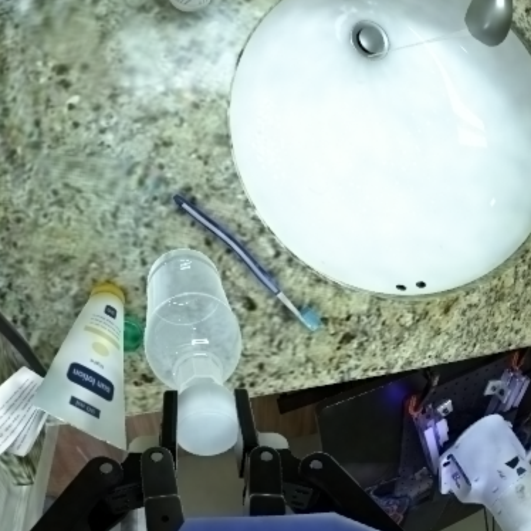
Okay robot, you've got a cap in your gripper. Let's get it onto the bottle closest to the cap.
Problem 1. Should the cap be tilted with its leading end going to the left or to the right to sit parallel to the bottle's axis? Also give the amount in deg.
5° left
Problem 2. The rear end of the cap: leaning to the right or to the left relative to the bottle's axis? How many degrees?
5° left
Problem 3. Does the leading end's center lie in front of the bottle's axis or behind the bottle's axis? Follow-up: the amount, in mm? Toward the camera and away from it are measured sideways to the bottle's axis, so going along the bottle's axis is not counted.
6 mm in front
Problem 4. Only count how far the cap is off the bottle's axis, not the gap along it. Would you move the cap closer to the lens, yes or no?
No
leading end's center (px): [205, 406]
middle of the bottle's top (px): [201, 392]
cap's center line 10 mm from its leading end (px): [206, 421]
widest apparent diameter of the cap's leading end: 62 px
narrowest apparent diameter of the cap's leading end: 46 px
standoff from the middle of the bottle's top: 18 mm
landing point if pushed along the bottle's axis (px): [201, 383]
